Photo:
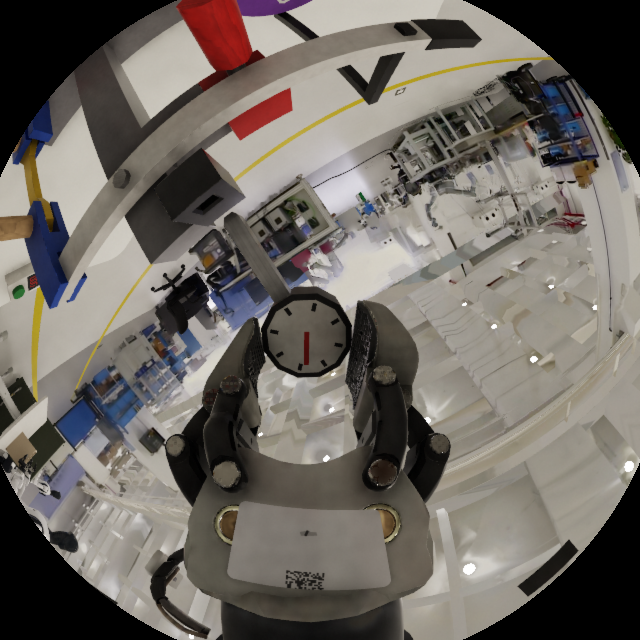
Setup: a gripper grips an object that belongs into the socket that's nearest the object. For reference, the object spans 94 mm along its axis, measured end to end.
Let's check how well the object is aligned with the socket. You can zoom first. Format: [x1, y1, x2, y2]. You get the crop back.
[170, 150, 280, 260]
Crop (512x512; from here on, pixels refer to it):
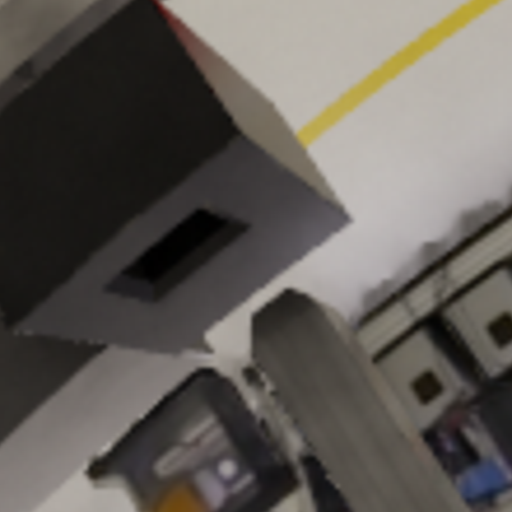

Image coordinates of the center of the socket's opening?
(178, 255)

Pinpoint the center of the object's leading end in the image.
(276, 302)

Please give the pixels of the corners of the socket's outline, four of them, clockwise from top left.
(106, 286), (204, 206), (246, 228), (156, 300)

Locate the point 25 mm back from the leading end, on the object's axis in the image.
(398, 489)

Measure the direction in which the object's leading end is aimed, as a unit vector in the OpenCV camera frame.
[-0.53, -0.80, -0.28]

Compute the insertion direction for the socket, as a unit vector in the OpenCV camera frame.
[-0.54, -0.80, -0.27]

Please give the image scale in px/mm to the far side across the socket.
3.4

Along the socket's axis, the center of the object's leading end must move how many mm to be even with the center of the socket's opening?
8 mm

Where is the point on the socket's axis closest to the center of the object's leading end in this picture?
(216, 314)

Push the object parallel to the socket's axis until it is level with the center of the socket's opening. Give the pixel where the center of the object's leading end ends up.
(240, 247)

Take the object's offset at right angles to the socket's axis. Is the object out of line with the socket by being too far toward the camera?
No

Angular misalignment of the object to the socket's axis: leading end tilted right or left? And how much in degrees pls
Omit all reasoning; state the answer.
Right, 1°

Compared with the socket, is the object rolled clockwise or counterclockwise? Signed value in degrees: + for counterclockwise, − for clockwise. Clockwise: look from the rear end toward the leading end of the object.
1
